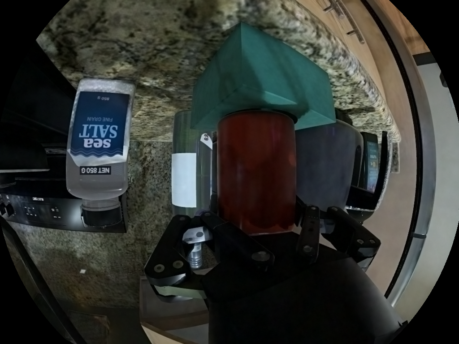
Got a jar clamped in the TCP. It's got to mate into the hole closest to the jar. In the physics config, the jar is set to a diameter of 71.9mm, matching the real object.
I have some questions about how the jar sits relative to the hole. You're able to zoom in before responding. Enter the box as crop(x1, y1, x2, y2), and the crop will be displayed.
crop(140, 80, 330, 270)
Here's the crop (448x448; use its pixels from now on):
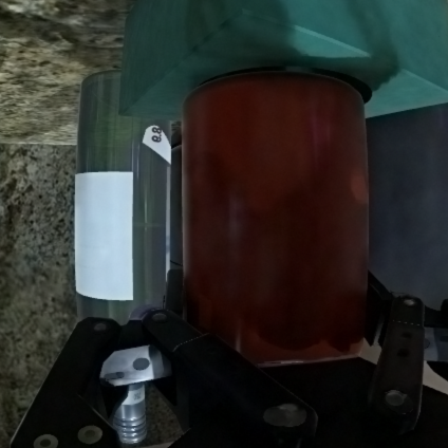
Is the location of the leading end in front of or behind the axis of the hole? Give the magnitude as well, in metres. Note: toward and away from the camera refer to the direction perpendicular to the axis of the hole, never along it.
In front, 0.004 m
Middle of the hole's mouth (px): (283, 97)
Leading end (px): (272, 98)
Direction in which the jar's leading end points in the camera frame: [-0.01, -1.00, -0.02]
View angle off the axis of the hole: 74°
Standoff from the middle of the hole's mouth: 0.001 m
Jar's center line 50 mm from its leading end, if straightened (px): (272, 224)
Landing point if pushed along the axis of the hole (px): (272, 94)
